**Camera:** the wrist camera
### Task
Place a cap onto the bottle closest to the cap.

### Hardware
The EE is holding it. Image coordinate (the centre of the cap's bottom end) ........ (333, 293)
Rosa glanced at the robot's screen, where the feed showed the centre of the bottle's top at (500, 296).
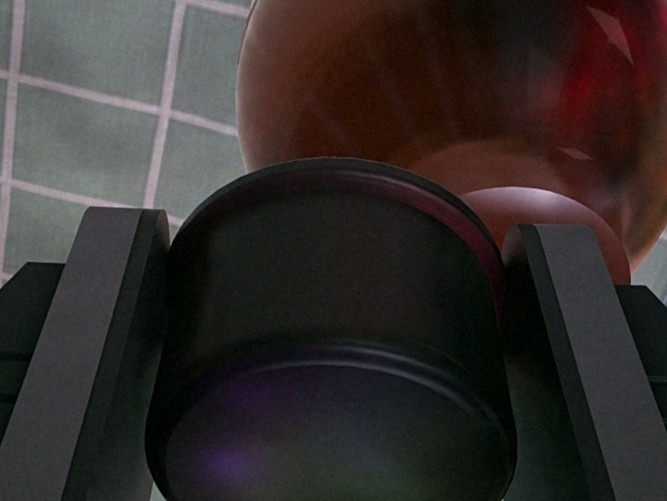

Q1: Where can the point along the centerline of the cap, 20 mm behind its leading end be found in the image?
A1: (329, 466)

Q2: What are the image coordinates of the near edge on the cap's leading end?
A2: (308, 155)

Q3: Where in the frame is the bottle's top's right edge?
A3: (632, 284)

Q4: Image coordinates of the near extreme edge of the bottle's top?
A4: (495, 186)

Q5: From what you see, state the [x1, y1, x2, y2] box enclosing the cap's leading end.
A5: [166, 155, 504, 404]

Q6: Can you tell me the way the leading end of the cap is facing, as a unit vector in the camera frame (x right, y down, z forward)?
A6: [0.04, -0.59, 0.81]

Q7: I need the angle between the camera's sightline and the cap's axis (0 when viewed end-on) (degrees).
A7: 43.9°

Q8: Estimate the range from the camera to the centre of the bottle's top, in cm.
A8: 9.5 cm

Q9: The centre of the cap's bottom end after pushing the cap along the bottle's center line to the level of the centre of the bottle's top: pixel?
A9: (334, 272)

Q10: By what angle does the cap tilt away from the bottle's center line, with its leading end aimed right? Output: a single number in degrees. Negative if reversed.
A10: 0.9

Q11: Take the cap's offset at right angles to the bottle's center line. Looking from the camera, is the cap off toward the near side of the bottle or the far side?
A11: Near side

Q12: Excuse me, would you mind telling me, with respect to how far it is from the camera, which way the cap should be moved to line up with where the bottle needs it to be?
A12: Farther from the camera

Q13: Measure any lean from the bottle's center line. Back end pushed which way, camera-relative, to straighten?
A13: Toward the camera.

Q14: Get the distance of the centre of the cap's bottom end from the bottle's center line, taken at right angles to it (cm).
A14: 1.74 cm
